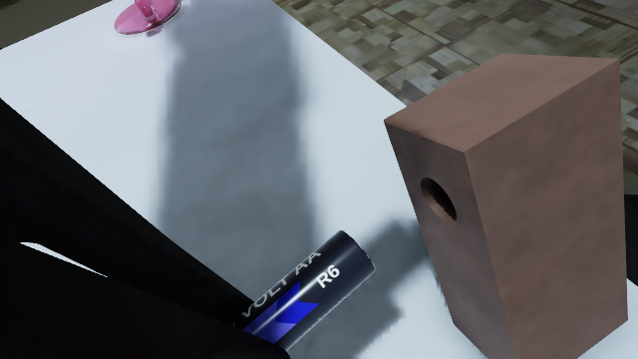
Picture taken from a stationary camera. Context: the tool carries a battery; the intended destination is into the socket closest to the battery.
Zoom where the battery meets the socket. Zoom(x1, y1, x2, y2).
zoom(130, 9, 480, 359)
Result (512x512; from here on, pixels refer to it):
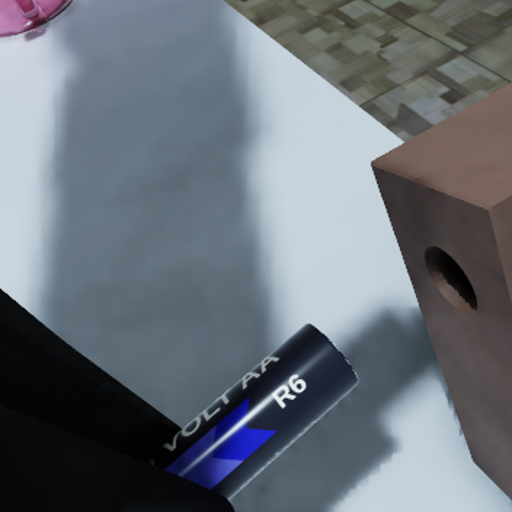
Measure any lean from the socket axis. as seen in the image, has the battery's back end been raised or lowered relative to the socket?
it's been lowered.
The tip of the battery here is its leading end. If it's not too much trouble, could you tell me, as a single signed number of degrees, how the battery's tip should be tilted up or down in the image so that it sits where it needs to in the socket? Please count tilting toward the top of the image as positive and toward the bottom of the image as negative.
-9°
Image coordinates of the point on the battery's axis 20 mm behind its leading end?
[248, 426]
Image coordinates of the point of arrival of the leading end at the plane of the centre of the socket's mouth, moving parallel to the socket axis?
[448, 280]
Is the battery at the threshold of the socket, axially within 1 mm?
No
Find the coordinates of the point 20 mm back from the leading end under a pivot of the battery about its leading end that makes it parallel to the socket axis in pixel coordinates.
[238, 410]
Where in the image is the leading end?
[334, 351]
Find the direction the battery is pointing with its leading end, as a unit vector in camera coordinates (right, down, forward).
[0.76, -0.62, 0.18]
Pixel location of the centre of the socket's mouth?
[449, 280]
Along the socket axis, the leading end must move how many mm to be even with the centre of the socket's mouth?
26 mm
